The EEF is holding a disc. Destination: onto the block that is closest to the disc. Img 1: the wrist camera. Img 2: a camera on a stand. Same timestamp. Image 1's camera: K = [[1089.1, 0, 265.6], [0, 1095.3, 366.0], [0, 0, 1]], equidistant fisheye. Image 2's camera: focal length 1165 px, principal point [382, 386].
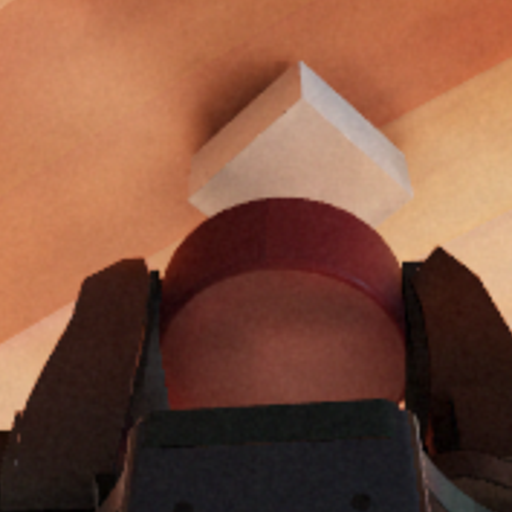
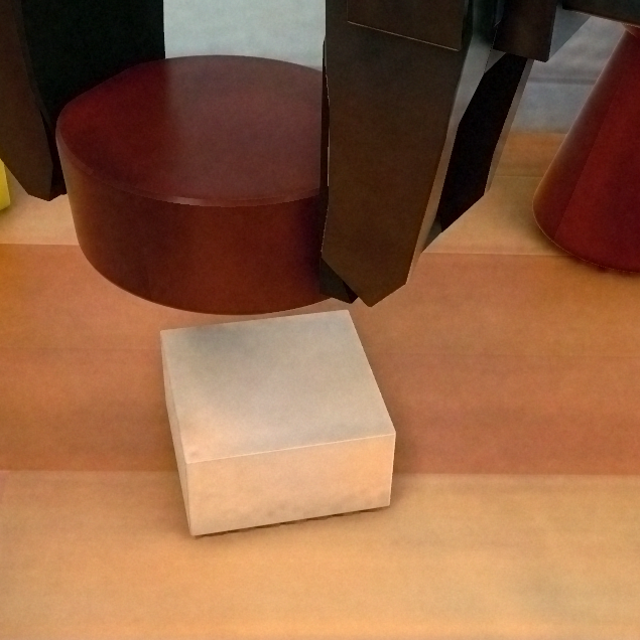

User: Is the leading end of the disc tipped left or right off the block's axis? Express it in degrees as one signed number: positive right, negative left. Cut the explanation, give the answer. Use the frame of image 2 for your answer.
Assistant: -1
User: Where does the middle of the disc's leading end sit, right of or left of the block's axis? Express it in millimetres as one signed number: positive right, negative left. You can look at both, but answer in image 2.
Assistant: -5
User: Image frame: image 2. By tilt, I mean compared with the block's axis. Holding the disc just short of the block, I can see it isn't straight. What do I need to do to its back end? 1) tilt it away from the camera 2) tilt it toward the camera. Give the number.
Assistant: 2
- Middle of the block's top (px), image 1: [300, 198]
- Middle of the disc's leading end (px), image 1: [283, 300]
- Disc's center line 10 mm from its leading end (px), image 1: [283, 338]
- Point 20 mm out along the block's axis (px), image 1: [304, 265]
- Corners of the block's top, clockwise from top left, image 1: [184, 200], [302, 95], [416, 197], [299, 290]
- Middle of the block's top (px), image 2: [273, 379]
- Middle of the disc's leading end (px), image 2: [236, 231]
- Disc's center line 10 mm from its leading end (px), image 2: [235, 162]
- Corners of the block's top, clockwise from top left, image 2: [158, 329], [348, 307], [398, 433], [183, 463]
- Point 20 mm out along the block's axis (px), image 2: [272, 266]
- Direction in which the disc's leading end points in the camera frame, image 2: [-0.07, 0.78, 0.62]
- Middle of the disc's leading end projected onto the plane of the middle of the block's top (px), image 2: [240, 380]
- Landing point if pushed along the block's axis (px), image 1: [280, 212]
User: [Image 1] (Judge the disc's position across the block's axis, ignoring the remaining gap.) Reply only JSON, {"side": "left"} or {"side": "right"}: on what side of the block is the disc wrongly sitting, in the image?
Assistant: {"side": "left"}
